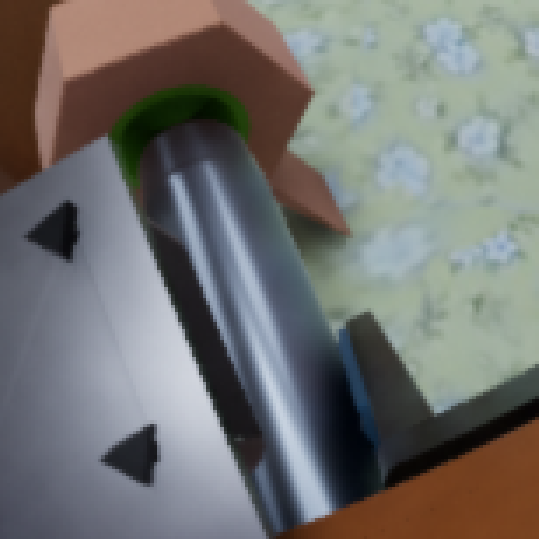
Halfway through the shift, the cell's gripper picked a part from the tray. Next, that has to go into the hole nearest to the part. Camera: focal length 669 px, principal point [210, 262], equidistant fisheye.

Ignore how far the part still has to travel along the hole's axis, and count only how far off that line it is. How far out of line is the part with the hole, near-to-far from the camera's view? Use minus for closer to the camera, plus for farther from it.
-6.4 mm

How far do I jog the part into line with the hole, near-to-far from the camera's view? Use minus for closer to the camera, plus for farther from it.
+6.4 mm

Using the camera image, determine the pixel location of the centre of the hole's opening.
[179, 141]

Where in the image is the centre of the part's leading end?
[191, 158]

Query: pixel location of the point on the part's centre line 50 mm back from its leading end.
[246, 311]

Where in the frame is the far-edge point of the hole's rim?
[192, 179]

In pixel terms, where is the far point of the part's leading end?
[202, 191]

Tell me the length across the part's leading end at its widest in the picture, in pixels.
109 px

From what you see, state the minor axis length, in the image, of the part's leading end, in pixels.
74 px

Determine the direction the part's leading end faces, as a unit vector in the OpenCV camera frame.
[-0.27, -0.78, 0.56]

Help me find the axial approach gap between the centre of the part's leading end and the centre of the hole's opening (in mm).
13.1 mm

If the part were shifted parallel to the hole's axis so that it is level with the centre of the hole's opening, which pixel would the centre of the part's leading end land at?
[179, 125]
